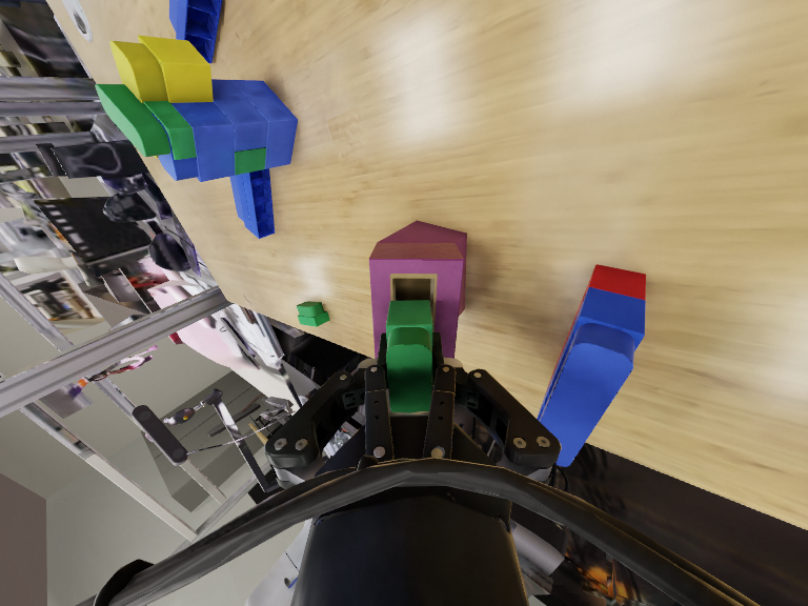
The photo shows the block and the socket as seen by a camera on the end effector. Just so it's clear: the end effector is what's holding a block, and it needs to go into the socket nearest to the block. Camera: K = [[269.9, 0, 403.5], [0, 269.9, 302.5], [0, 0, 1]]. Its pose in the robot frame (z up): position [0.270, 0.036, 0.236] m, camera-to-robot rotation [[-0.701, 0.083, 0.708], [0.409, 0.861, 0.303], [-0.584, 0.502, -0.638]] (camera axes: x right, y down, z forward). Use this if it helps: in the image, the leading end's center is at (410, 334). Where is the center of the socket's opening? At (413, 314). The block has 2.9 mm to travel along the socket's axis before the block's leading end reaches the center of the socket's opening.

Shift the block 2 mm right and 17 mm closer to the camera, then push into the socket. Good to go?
Yes. It's already straight, so go ahead.
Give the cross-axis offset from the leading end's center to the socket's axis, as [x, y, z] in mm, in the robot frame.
[-7.9, -14.5, -3.9]
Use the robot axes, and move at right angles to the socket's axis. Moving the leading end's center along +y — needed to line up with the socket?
no
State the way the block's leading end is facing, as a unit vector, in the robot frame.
[0.58, -0.10, -0.81]
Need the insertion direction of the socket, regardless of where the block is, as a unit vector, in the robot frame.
[0.58, -0.10, -0.81]
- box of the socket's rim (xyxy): [392, 278, 434, 347]
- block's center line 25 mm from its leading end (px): (410, 352)
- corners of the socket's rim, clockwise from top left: (392, 278), (434, 278), (431, 347), (394, 346)
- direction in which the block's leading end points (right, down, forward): [0.03, -0.44, 0.90]
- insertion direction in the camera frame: [0.02, -0.44, 0.90]
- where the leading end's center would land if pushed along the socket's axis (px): (410, 332)
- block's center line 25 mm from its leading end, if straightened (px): (410, 352)
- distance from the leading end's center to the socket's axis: 17 mm
